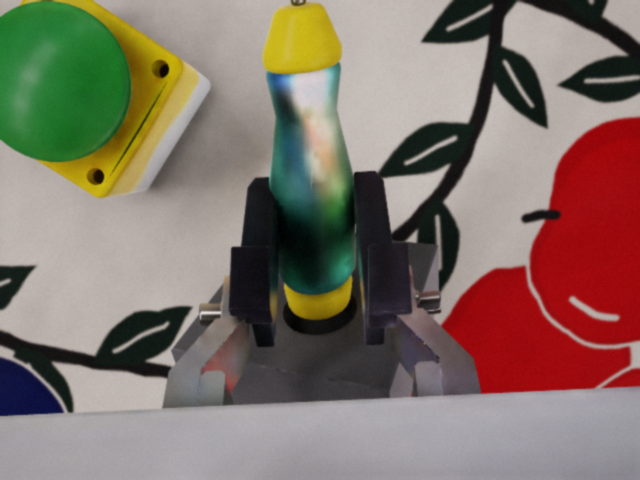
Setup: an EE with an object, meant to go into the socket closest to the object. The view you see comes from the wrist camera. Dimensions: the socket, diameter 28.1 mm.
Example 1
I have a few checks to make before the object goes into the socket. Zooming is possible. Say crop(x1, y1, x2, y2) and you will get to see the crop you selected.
crop(210, 80, 600, 470)
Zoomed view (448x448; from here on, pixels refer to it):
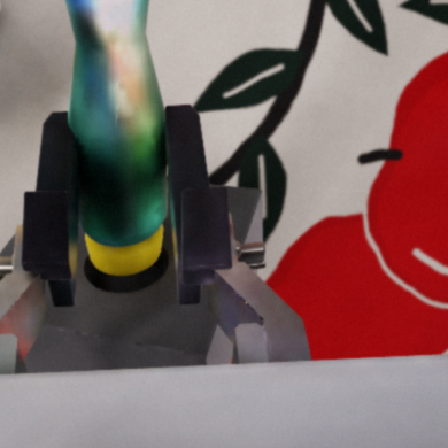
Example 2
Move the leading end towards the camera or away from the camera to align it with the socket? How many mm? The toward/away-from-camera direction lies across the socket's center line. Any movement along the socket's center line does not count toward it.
1.8 mm towards
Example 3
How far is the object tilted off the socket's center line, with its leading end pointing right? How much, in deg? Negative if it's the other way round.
-0.7
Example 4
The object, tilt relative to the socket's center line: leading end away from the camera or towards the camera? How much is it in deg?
3.1 deg towards
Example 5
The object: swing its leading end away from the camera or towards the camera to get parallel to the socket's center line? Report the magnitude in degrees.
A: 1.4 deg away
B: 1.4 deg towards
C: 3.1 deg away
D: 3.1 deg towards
C
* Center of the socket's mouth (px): (126, 262)
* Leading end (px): (126, 256)
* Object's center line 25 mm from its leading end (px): (117, 190)
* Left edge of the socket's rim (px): (82, 269)
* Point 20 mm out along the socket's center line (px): (118, 212)
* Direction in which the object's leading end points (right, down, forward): [0.11, 0.86, 0.49]
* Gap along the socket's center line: 1.0 mm
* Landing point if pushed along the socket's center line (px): (126, 259)
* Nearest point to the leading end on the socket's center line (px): (125, 260)
